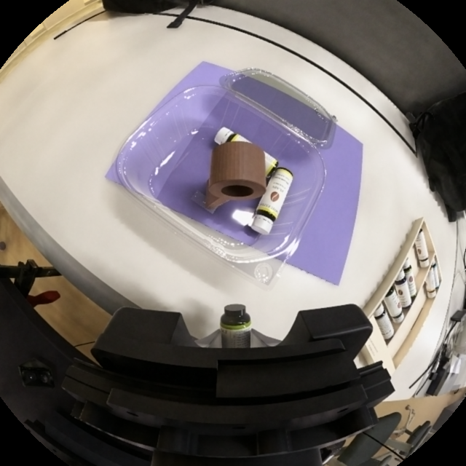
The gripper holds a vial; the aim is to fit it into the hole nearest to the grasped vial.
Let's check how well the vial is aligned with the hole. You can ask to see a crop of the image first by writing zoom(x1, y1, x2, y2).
zoom(130, 140, 380, 390)
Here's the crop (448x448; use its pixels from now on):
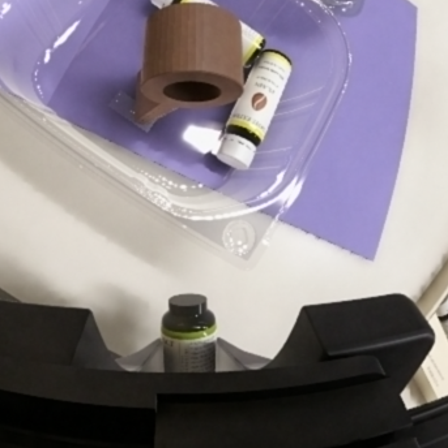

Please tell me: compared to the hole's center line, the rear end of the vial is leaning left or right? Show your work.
Leading end at [187, 299]
30 mm back along its center line: [189, 360]
If it were straight, that would be at [185, 363]
The difference has a component of 4.0 px right
At about 2.29 px/mm, that's 4.0 / 2.29 = 1.7 mm
Its rear end leans asin(1.7 / 30) = 3° that way, so its leading end points left
Answer: Right

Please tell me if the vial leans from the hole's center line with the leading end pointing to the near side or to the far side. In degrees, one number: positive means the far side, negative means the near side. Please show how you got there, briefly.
If it were straight, the vial would be seen about 103° from end-on
It's seen about 109° from end-on
Its rear end leans 109 - 103 = 6° to the far side, so its leading end points to the near side
Answer: -6

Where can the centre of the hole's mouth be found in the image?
[192, 92]

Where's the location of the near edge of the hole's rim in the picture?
[192, 81]

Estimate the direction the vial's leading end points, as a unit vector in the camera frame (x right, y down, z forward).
[-0.03, -1.00, 0.05]

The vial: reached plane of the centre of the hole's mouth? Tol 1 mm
No

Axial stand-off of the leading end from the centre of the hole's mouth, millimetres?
90.2 mm

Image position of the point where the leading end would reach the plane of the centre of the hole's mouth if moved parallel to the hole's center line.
[193, 92]

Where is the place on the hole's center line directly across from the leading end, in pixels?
[186, 299]
